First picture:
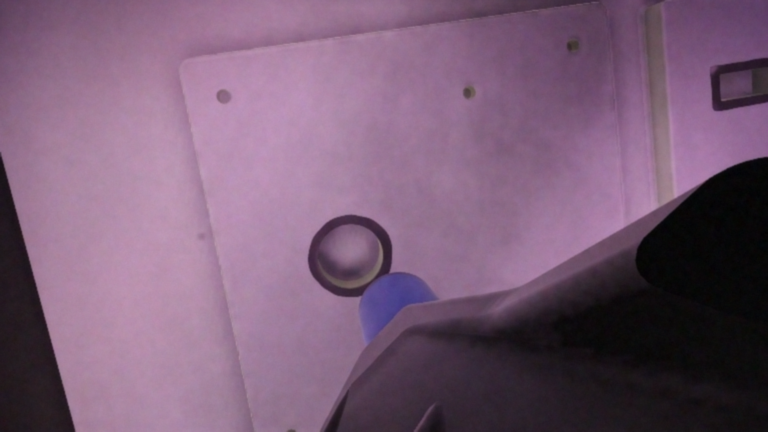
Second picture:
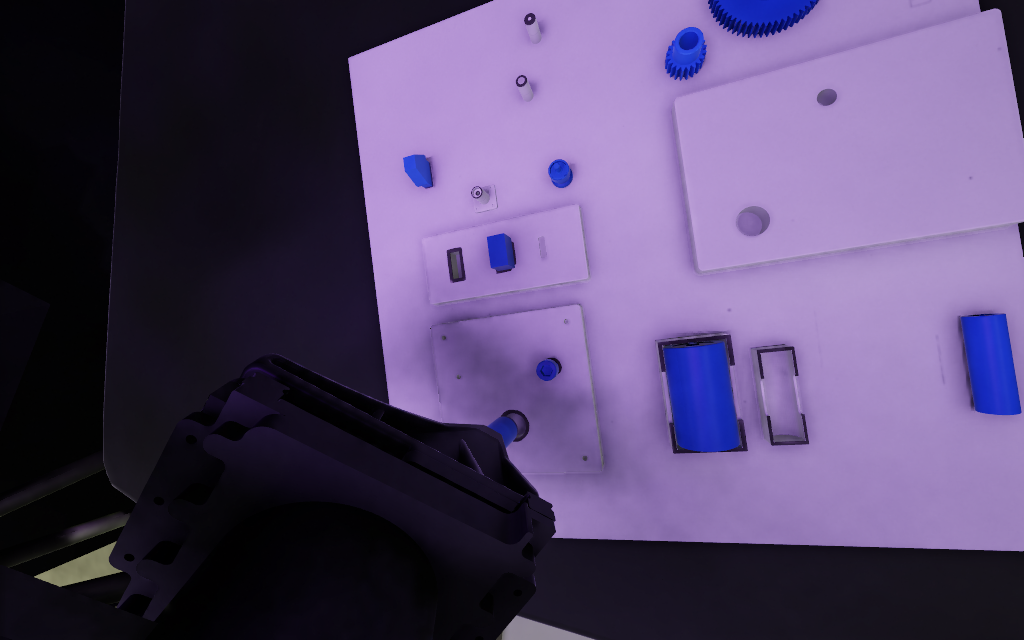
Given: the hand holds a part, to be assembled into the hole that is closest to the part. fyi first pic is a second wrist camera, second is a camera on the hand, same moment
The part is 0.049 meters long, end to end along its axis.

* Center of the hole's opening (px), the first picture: [350, 256]
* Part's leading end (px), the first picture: [397, 310]
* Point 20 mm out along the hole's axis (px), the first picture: [357, 275]
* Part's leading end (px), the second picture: [505, 429]
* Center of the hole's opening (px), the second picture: [514, 425]
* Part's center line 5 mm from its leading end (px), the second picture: [502, 431]
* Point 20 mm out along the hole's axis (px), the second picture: [505, 434]
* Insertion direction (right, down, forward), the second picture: [0.29, -0.01, 0.96]
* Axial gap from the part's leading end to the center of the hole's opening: 0.033 m
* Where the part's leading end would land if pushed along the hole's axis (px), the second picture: [520, 415]
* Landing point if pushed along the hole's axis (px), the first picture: [377, 271]
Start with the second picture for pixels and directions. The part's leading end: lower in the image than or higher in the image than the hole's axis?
Higher
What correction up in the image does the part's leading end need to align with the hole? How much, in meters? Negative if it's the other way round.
-0.007
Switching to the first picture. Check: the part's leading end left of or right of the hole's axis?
Right
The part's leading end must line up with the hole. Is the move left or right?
Left
